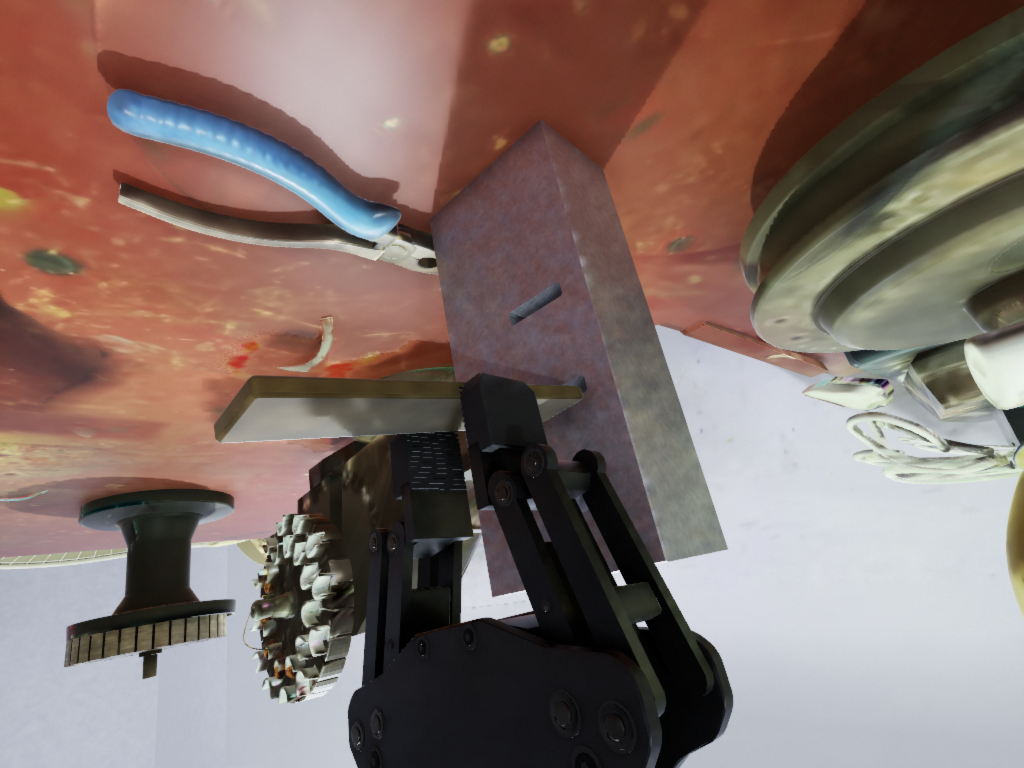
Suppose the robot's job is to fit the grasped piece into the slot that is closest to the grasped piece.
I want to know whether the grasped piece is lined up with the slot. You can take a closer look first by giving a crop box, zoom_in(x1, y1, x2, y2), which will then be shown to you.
zoom_in(350, 180, 750, 580)
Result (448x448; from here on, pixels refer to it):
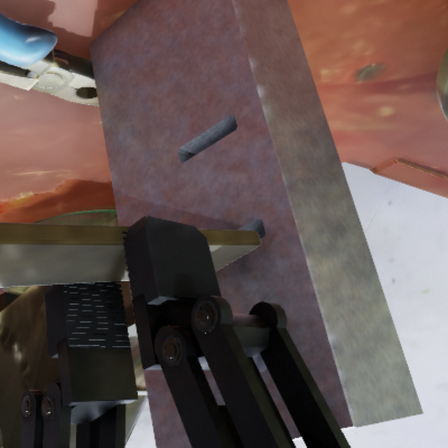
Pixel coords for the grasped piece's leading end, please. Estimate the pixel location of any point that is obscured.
[232, 254]
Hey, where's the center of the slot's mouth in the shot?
[231, 242]
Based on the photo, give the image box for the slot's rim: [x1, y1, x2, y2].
[198, 217, 266, 265]
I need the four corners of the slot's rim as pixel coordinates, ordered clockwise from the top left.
[198, 248], [261, 217], [266, 235], [202, 265]
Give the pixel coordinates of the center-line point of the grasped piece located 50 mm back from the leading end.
[88, 256]
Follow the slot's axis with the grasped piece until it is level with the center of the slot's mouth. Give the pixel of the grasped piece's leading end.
[239, 255]
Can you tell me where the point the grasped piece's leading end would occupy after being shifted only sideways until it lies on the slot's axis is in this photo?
[224, 241]
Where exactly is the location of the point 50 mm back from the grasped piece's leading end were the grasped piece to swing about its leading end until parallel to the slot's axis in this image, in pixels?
[94, 228]
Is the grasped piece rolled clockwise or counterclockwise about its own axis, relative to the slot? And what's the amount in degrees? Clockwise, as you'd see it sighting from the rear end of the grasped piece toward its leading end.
counterclockwise, 4 deg
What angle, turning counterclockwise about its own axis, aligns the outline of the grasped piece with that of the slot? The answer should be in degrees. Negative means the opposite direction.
-4
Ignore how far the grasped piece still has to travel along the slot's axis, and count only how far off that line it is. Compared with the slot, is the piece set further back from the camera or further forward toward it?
Further forward
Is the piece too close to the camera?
Yes.
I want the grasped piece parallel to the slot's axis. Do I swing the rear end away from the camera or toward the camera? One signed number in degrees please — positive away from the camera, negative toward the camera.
-1
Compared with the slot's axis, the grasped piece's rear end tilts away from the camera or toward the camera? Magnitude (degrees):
away, 1 deg
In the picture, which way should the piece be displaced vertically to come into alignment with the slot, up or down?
Up
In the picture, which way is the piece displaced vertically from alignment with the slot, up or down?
Down
